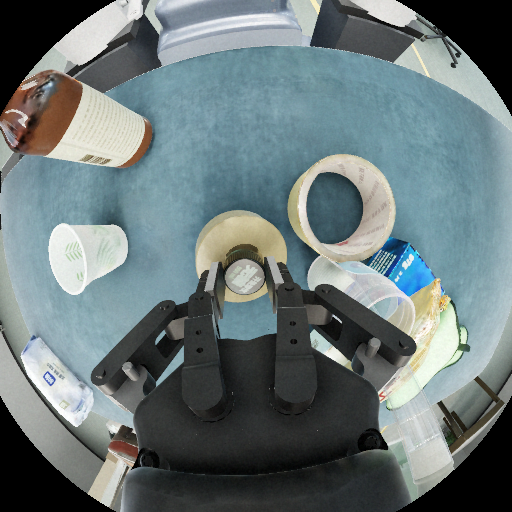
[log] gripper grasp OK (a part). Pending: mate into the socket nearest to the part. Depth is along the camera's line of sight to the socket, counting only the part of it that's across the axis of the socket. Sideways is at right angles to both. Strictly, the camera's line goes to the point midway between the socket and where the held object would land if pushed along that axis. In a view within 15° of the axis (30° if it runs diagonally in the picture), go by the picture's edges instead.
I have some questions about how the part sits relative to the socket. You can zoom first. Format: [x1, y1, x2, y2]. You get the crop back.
[190, 210, 290, 310]
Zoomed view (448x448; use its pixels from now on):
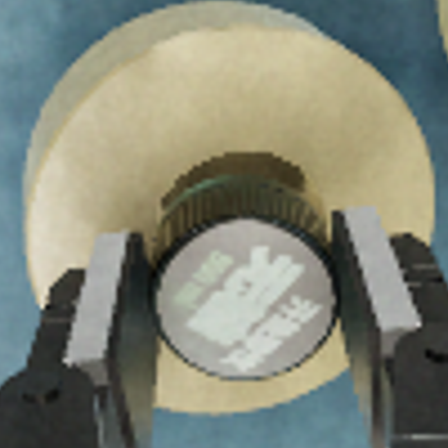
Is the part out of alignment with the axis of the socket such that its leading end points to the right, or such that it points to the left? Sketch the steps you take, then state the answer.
Leading end at (241, 257)
10 mm back along its center line: (242, 285)
If it were straight, that would be at (255, 282)
The difference has a component of 12.8 px to the left
At about 6.22 px/mm, that's 12.8 / 6.22 = 2.1 mm
Its rear end leans asin(2.1 / 10) = 12° that way, so its leading end points to the right
So: Right
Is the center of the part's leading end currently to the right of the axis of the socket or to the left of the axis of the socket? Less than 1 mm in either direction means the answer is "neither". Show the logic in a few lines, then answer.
Leading end at (241, 257), socket at (240, 237)
Gap along the axis ≈ 8.8 mm
Pushed straight in, it lands at (229, 237)
Its miss has a component of 9.7 px to the left
Scale that way ≈ 5.57 px/mm
Offset = 9.7 / 5.57 = 1.7 mm
So: Left
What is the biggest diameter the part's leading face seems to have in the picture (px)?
180 px
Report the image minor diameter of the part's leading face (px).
159 px
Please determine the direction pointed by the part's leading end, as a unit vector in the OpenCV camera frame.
[-0.08, -0.41, 0.91]
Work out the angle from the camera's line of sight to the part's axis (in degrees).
27 degrees
